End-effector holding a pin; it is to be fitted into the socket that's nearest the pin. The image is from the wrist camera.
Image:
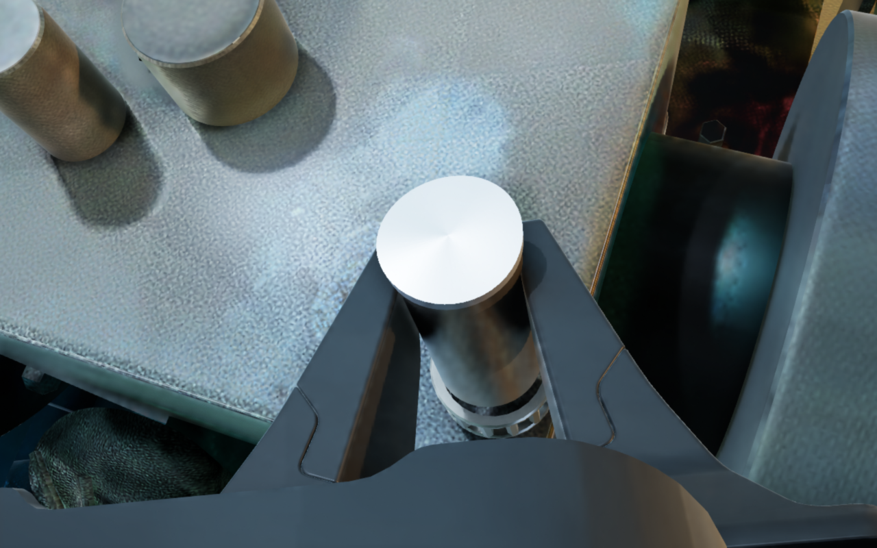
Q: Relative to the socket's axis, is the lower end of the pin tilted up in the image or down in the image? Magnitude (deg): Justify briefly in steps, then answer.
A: Lower end at (489, 358)
30 mm back along its center line: (465, 285)
If it were straight, that would be at (473, 311)
The difference has a component of 27.2 px up in the image
At about 5.98 px/mm, that's 27.2 / 5.98 = 4.5 mm
Its tail end leans asin(4.5 / 30) = 9° that way, so its lower end points down in the image
Answer: Down, 9 degrees
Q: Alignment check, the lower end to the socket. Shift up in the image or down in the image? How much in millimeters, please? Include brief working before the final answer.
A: Lower end at (489, 358), socket at (492, 364)
Gap along the axis ≈ 6.0 mm
Pushed straight in, it lands at (492, 365)
Its miss has a component of 1.5 px down in the image
Scale that way ≈ 5.01 px/mm
Offset = 1.5 / 5.01 = 0.3 mm
Answer: Up, 0.3 mm
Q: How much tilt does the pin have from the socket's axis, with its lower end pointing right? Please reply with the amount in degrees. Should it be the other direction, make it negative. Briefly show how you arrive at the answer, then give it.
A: Lower end at (489, 358)
30 mm back along its center line: (465, 285)
If it were straight, that would be at (473, 311)
The difference has a component of 8.5 px left
At about 6.26 px/mm, that's 8.5 / 6.26 = 1.4 mm
Its tail end leans asin(1.4 / 30) = 3° that way, so its lower end points right
Answer: +3
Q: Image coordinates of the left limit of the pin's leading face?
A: (438, 360)
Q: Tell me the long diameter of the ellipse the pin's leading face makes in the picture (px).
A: 105 px
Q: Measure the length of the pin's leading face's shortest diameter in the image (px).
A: 96 px
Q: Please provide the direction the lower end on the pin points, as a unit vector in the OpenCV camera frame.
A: [0.18, 0.47, 0.87]
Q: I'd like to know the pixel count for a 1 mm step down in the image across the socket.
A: 5.0
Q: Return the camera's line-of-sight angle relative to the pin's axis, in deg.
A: 24 degrees
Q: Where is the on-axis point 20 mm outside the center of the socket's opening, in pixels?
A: (483, 336)
